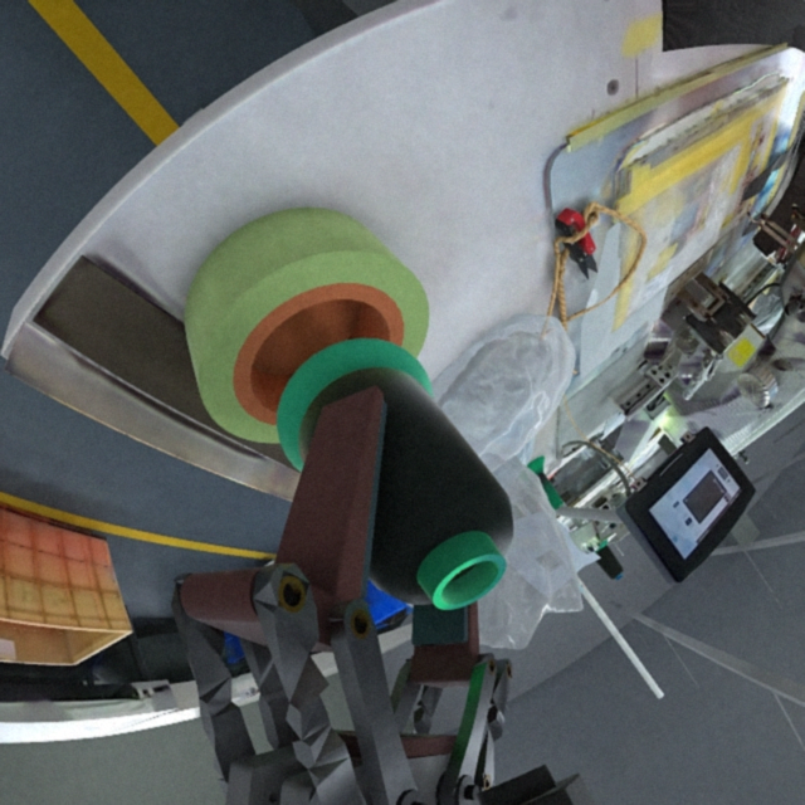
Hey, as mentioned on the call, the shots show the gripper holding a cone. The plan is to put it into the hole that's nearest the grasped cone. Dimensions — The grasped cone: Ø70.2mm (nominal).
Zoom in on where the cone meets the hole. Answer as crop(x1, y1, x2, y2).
crop(160, 240, 640, 720)
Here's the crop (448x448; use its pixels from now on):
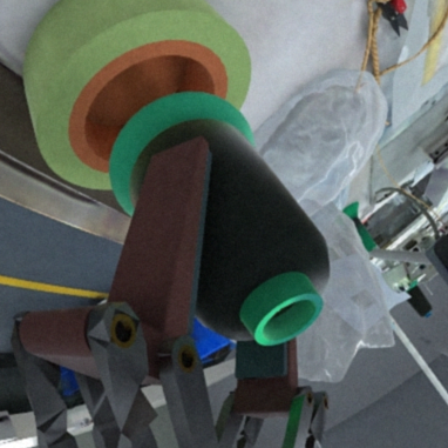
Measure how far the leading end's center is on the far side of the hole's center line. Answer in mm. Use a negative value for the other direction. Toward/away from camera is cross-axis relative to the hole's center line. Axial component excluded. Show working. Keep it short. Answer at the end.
Leading end at (184, 164), hole at (152, 115)
Gap along the axis ≈ 31.7 mm
Pushed straight in, it lands at (157, 118)
Its miss has a component of 5.3 px to the far side
Scale that way ≈ 1.29 px/mm
Offset = 5.3 / 1.29 = 4.1 mm
So: 4.1
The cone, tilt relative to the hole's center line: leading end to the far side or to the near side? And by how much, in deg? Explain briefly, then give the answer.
If it were straight, the cone would be seen about 58° from end-on
It's seen about 34° from end-on
Its tail end leans 58 - 34 = 24° to the near side, so its leading end points to the far side
So: Far side, 24°
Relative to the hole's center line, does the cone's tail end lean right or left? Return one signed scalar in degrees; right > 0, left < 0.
0
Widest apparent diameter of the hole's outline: 141 px
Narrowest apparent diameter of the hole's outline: 93 px
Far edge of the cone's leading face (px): (212, 213)
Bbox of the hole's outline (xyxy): [84, 55, 214, 163]
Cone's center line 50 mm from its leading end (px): (224, 232)
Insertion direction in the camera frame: [-0.49, -0.71, 0.50]
